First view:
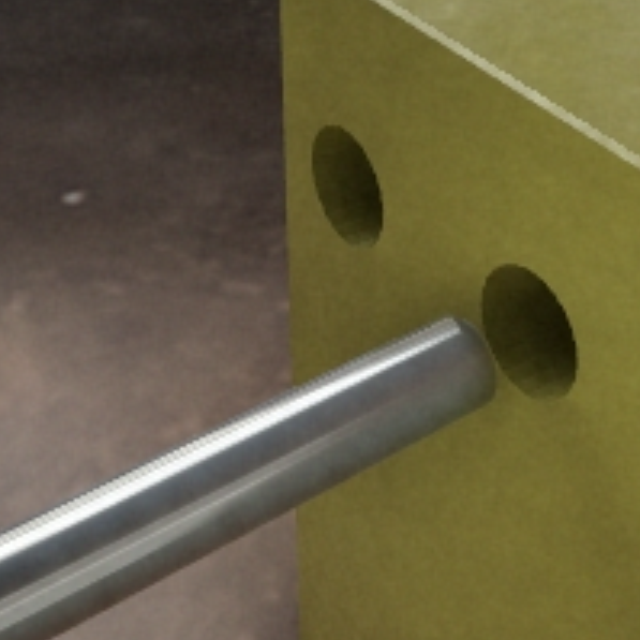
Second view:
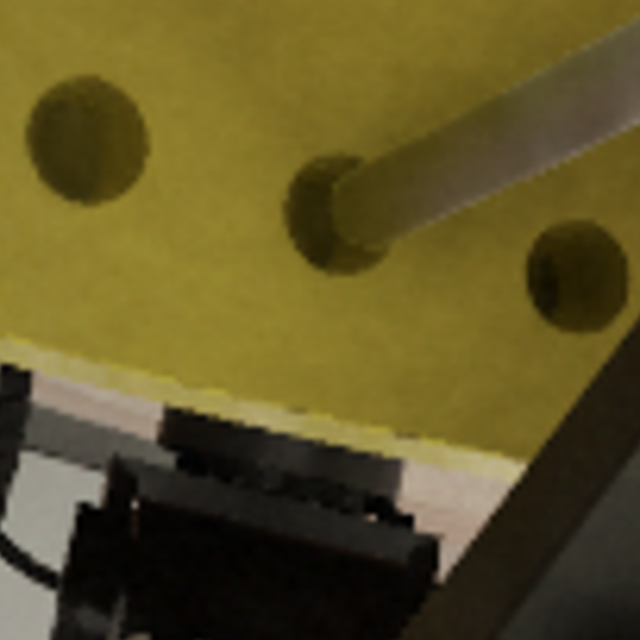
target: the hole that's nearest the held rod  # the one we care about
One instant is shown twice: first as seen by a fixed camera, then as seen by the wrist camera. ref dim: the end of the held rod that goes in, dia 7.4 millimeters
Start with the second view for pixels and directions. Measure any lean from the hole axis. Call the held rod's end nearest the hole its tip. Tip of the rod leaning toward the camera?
Yes
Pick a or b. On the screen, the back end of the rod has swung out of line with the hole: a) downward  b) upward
b
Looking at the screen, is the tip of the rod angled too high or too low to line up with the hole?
Too low
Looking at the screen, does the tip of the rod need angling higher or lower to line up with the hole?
Higher
